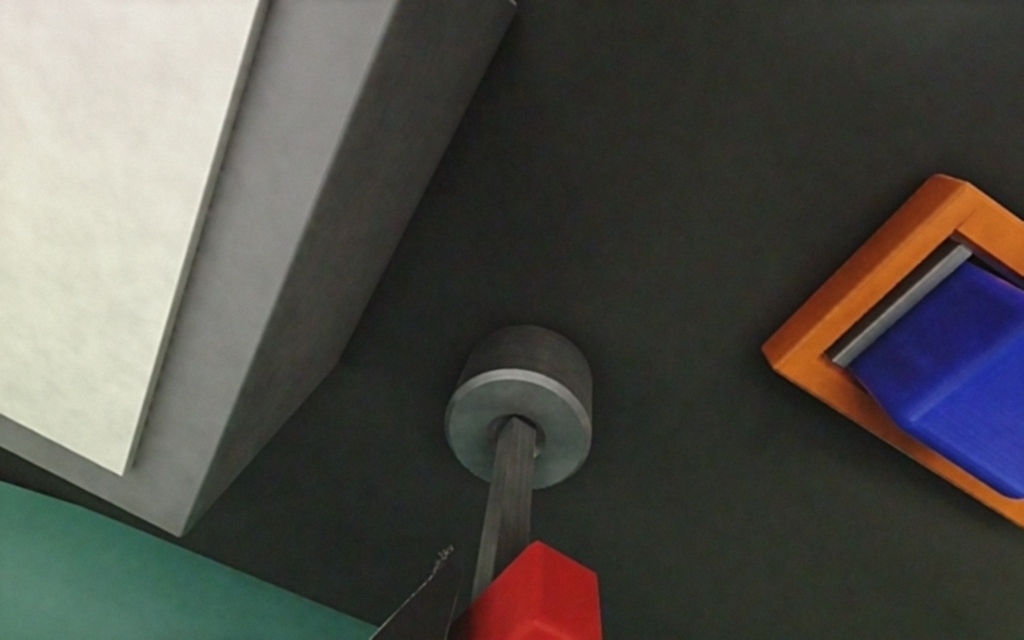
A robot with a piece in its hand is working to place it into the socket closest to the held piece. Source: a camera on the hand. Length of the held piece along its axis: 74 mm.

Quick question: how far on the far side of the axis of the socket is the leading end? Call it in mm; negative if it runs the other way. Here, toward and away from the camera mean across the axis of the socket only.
-4.3

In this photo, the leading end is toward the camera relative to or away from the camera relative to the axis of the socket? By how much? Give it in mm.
toward, 4.3 mm

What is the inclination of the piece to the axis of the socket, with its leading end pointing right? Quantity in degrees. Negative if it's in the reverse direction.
-3

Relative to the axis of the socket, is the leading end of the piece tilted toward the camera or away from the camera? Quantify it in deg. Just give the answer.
away, 2 degrees
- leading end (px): [517, 431]
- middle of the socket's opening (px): [515, 437]
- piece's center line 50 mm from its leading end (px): [499, 583]
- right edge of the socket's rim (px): [543, 443]
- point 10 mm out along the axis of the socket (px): [510, 460]
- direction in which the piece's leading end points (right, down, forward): [0.08, -0.40, 0.91]
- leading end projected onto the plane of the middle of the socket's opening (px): [518, 426]
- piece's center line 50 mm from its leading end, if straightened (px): [483, 587]
